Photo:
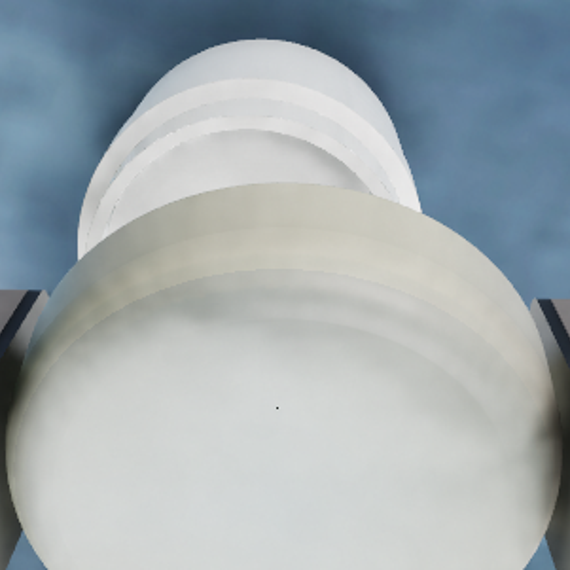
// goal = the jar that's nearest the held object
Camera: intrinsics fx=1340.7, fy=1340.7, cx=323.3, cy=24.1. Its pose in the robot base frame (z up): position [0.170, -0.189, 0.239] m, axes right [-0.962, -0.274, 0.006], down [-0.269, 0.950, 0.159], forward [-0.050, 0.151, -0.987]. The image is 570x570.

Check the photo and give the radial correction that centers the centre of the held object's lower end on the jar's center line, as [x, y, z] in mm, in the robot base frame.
[5.8, 1.5, 0.0]
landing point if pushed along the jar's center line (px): (292, 276)
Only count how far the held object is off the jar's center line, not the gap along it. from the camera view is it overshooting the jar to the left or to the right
to the right
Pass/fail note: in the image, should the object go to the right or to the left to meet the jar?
To the left
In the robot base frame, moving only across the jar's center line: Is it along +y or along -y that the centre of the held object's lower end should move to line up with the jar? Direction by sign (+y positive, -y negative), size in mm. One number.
1.5
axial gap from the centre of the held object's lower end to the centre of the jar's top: 38.5 mm
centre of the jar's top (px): (247, 275)
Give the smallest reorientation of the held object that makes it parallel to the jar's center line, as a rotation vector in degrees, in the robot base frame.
[16, 4, 0]
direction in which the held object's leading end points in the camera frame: [0.00, -0.43, 0.90]
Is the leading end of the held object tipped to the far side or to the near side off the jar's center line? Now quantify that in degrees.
16° to the near side
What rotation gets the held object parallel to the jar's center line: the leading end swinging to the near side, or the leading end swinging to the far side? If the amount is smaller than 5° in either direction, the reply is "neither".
far side
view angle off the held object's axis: 41°
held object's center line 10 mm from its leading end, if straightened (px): (284, 446)
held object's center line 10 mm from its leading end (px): (284, 471)
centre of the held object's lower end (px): (286, 402)
